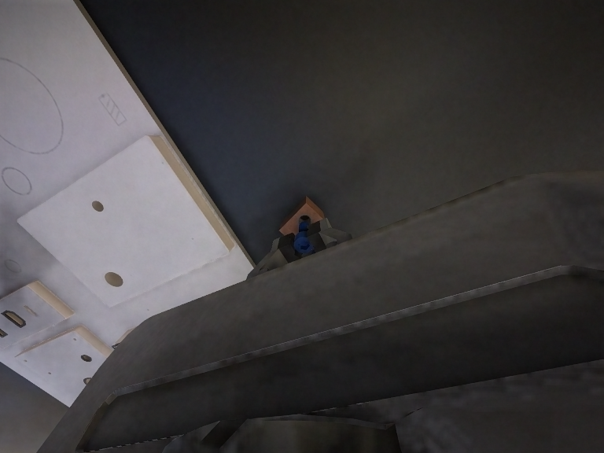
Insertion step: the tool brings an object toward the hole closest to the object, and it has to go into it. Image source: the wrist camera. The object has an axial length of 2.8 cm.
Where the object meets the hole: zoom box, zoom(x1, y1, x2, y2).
zoom(260, 190, 360, 290)
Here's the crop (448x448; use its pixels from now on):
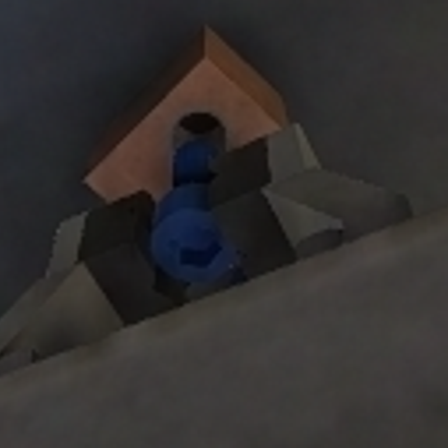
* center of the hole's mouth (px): (198, 139)
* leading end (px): (197, 160)
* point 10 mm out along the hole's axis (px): (197, 159)
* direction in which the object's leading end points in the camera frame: [0.04, -0.46, 0.89]
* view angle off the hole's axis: 20°
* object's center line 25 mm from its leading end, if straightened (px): (194, 221)
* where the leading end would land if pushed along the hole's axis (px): (197, 156)
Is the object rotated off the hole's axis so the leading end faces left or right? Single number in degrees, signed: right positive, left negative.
0
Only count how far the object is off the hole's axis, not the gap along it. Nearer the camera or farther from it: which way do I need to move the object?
Nearer the camera.
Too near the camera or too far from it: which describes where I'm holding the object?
Too far from it.
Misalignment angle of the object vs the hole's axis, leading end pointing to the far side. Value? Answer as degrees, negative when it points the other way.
-6
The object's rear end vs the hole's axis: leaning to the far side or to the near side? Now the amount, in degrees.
far side, 6°
